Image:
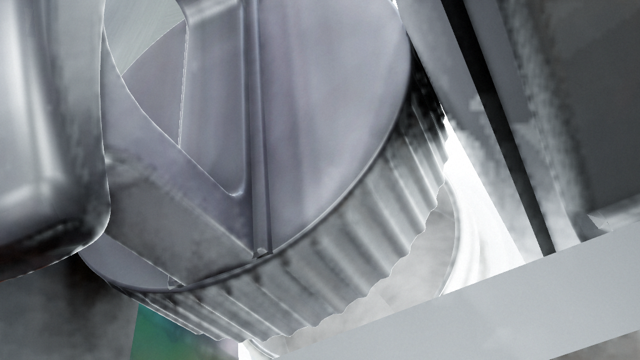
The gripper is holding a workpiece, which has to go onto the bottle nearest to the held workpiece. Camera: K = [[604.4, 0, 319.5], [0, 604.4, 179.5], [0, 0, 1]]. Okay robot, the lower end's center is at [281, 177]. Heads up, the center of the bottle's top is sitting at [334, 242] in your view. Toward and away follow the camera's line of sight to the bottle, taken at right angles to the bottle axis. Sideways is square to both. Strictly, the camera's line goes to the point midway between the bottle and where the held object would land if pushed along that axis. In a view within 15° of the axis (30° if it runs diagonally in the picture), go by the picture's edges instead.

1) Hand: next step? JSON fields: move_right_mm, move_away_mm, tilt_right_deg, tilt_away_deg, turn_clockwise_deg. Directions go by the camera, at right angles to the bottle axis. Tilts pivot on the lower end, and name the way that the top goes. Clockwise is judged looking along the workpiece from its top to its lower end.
{"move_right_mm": -0.2, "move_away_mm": -3.7, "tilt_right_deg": 1, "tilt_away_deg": 2, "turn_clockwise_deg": 0}

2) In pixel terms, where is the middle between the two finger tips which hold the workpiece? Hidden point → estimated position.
[262, 129]

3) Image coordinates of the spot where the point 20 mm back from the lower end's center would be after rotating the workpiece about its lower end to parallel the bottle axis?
[228, 113]

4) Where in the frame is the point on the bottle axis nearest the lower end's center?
[289, 188]

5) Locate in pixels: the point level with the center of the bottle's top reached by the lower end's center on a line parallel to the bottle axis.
[327, 232]
